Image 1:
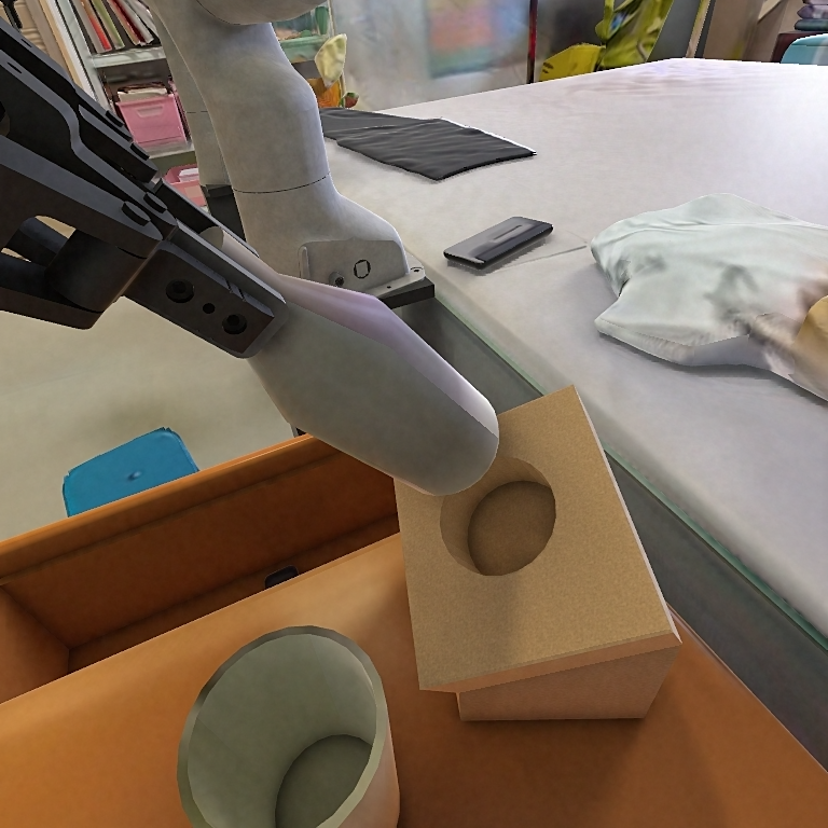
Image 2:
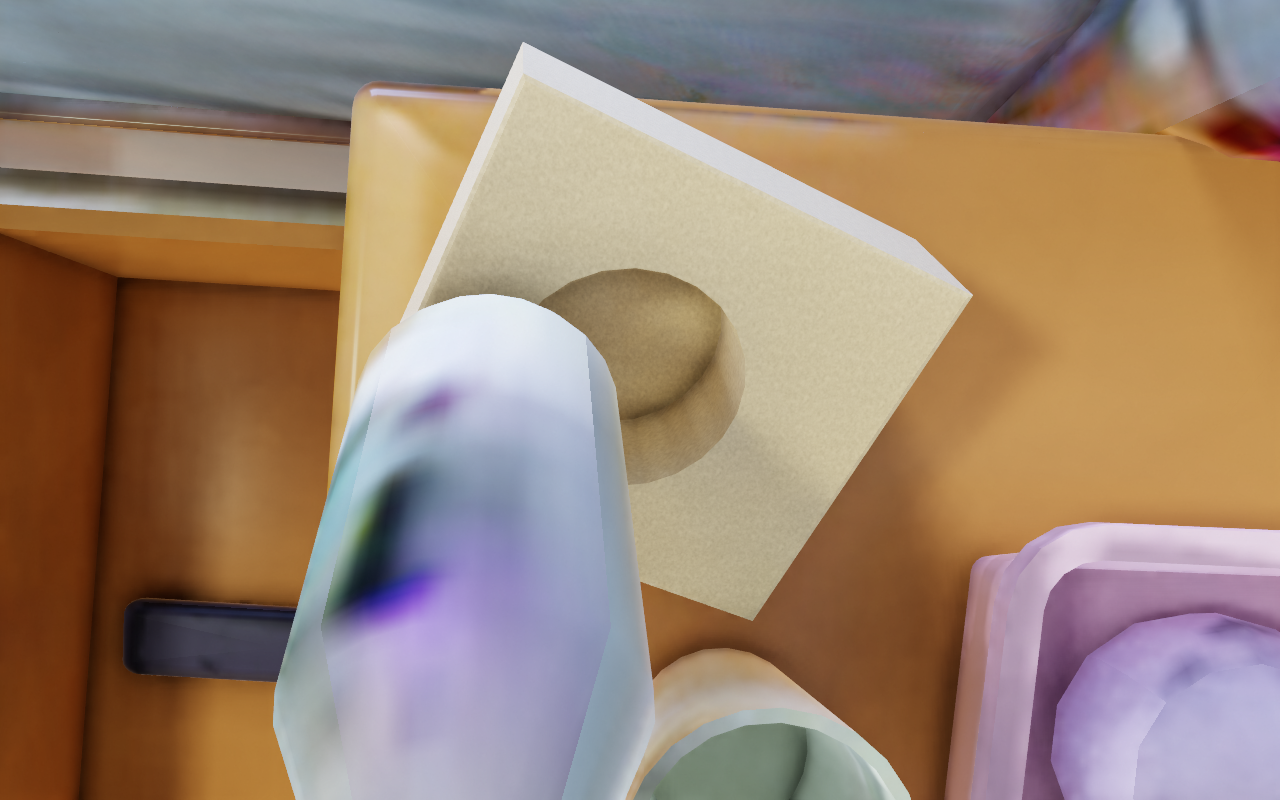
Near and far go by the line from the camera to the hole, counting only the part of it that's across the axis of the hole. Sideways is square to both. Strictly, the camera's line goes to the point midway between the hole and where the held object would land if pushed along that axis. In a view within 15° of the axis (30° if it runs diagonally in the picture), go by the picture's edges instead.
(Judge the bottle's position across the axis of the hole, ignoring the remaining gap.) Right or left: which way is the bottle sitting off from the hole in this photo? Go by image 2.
left

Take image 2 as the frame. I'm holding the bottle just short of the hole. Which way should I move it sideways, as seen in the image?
Right.

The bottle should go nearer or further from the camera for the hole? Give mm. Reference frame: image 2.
Further, 9.8 mm.

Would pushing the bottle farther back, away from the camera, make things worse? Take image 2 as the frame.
No

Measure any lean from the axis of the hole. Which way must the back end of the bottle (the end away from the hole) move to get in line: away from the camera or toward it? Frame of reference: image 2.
Toward it
